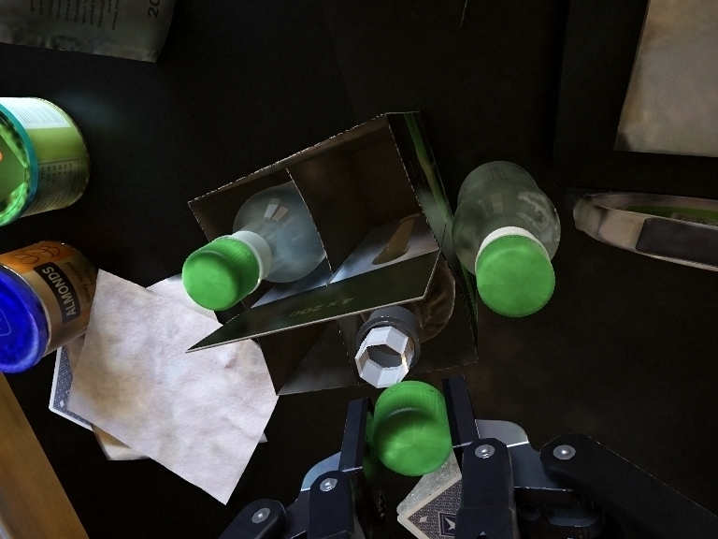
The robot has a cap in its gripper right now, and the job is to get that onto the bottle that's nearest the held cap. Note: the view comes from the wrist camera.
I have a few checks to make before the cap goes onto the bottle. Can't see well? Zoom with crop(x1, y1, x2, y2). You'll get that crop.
crop(290, 310, 490, 510)
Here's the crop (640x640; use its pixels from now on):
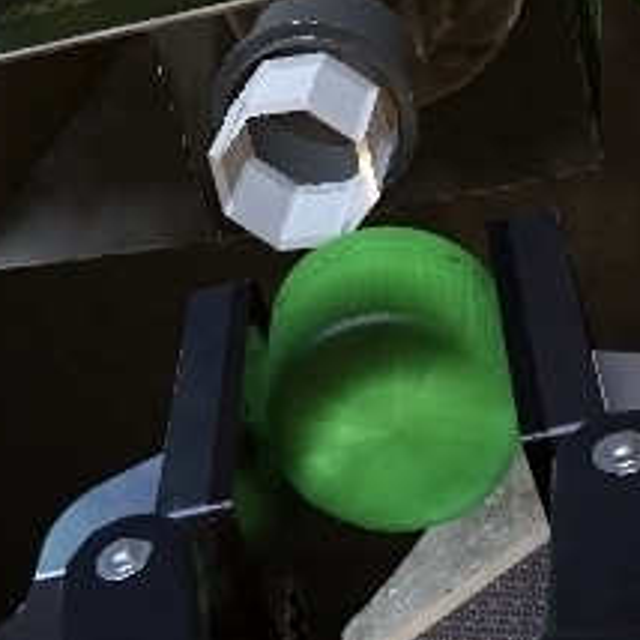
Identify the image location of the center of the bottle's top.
(292, 175)
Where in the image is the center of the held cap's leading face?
(390, 332)
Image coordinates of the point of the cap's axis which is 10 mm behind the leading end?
(392, 387)
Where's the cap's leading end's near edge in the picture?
(421, 229)
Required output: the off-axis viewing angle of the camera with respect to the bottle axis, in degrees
30
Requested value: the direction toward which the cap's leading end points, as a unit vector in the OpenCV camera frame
[0.08, -0.29, 0.95]
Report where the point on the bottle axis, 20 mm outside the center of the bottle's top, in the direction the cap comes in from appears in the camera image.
(259, 266)
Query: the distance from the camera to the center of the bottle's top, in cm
19.0 cm
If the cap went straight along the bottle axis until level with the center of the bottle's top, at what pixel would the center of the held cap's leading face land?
(408, 247)
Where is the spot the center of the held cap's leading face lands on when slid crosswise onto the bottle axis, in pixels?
(263, 253)
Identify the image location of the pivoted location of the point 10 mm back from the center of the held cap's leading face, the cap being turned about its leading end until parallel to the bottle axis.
(378, 388)
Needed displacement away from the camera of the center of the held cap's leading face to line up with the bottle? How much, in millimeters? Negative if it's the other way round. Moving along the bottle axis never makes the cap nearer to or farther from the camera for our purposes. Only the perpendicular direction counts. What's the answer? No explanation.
-4.5
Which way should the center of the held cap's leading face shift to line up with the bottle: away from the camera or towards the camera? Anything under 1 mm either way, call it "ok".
towards
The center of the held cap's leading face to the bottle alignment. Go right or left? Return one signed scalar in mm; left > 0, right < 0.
15.3
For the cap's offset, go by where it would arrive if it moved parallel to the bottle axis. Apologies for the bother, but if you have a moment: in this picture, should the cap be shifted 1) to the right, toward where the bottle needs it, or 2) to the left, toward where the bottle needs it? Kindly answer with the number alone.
2
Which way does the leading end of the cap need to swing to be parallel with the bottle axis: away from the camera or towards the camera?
towards
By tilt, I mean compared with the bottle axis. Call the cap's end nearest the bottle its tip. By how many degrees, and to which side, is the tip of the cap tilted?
7° to the left
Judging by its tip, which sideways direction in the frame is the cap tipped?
Left
